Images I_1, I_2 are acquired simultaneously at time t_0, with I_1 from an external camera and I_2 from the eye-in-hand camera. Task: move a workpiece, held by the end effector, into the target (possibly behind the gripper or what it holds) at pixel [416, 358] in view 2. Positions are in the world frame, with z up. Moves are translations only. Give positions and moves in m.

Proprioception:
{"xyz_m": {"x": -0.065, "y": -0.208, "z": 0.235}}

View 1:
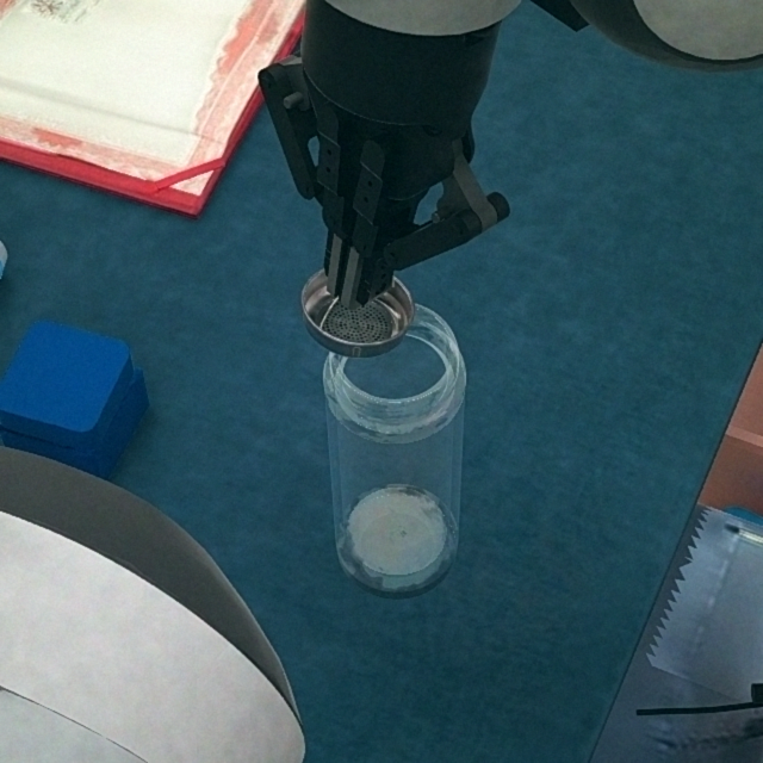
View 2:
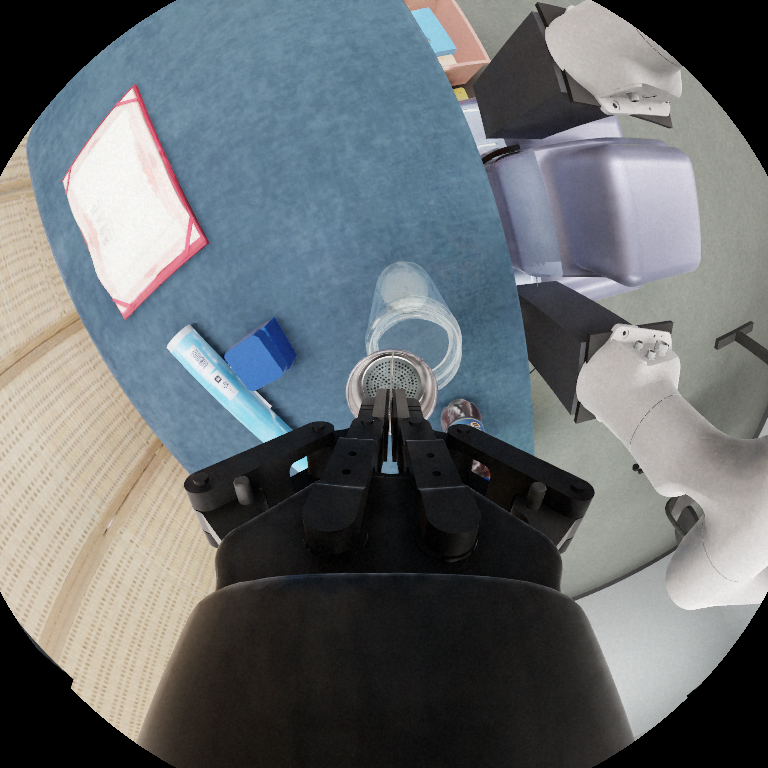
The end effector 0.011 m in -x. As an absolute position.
{"x": -0.076, "y": -0.208, "z": 0.235}
